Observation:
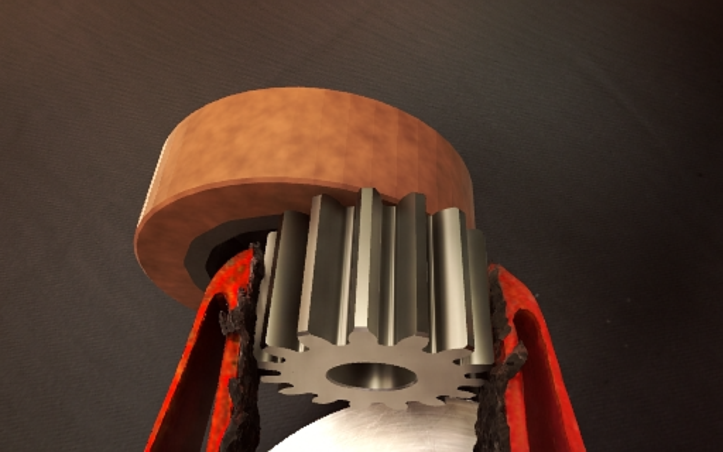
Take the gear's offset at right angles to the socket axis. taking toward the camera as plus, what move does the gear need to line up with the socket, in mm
-17 mm

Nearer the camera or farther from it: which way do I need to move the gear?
Farther from it.

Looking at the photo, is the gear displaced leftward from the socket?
No
